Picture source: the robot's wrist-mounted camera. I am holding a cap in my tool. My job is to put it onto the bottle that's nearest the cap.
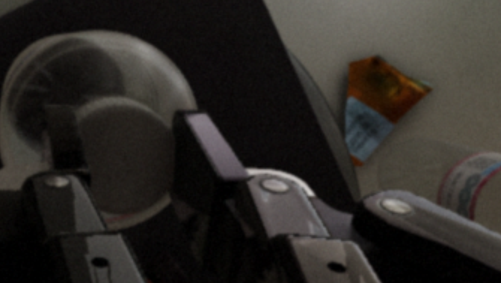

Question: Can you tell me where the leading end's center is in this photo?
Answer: (114, 151)

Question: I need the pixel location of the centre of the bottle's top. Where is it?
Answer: (113, 148)

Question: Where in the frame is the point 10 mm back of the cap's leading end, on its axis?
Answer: (120, 158)

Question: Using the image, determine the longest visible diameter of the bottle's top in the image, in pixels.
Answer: 107

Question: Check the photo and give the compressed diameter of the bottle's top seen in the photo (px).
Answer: 103

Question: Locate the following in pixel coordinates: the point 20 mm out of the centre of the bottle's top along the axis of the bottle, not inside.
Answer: (125, 161)

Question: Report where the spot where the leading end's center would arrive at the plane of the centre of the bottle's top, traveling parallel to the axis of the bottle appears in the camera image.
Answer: (106, 142)

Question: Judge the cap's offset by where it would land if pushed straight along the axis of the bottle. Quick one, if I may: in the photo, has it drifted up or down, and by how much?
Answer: Up, 1.5 mm

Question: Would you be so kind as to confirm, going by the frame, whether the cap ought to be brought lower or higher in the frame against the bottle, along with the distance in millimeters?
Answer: Lower, 1.5 mm

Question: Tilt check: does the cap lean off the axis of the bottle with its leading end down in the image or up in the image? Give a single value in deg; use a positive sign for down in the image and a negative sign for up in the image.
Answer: 0

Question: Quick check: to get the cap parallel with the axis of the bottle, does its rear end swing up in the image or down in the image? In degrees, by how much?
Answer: 0 deg

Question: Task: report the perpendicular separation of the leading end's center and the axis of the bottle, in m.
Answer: 0.0023
